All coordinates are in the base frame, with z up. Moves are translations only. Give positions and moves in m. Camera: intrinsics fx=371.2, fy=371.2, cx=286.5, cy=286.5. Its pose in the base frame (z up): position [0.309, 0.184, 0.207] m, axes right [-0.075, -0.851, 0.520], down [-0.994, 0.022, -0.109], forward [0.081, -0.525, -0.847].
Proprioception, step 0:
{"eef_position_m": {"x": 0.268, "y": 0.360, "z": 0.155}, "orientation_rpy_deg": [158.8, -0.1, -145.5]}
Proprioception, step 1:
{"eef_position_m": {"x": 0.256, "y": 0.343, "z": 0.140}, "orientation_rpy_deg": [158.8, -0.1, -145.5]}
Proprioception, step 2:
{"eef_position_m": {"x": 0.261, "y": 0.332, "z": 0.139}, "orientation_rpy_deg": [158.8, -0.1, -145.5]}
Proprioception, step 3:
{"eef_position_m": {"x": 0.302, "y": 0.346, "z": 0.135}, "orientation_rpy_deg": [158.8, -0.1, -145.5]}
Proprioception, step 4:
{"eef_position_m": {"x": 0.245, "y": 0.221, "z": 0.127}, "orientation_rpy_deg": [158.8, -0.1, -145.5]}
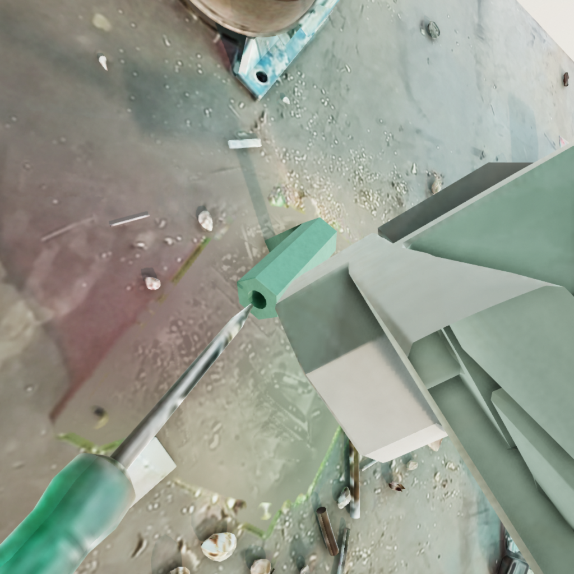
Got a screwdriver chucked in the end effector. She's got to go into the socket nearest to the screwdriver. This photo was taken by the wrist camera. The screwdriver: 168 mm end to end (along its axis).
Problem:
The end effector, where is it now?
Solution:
{"x": 0.245, "y": 0.221, "z": 0.127}
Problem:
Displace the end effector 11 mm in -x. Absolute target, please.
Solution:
{"x": 0.234, "y": 0.221, "z": 0.127}
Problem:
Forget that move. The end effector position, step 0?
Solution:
{"x": 0.268, "y": 0.360, "z": 0.155}
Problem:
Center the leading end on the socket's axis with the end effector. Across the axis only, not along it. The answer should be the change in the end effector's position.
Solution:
{"x": 0.000, "y": 0.000, "z": 0.000}
